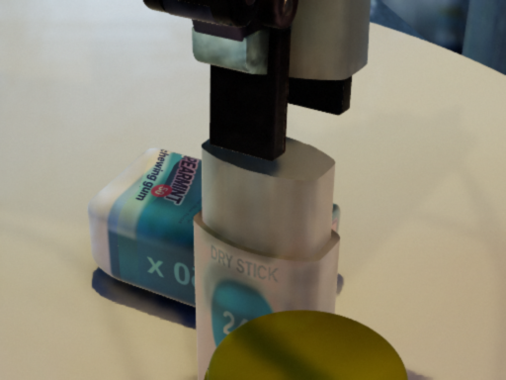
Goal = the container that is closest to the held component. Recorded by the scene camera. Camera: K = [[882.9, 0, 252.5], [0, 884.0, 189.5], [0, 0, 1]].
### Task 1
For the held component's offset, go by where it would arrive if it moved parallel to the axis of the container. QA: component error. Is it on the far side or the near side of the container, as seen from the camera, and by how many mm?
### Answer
Far side, 10.5 mm

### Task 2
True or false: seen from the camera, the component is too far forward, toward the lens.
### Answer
False

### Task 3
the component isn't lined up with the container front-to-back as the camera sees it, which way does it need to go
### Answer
forward, toward the camera

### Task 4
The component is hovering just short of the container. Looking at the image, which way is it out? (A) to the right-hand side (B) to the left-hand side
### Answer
A
